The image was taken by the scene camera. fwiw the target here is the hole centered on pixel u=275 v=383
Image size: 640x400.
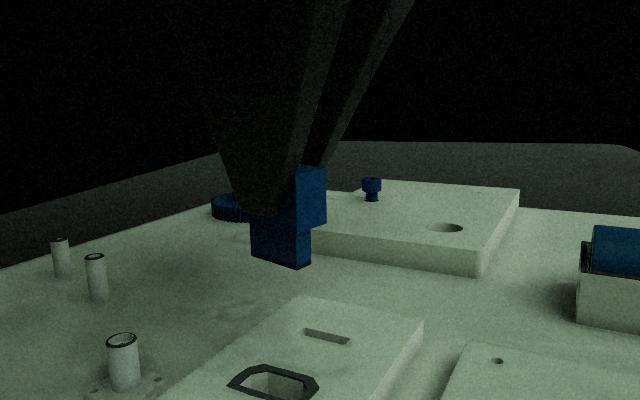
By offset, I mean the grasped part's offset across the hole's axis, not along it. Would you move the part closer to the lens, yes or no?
Yes

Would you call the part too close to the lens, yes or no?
No

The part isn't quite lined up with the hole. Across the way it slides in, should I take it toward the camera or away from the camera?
toward

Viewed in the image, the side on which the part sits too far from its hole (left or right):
Right
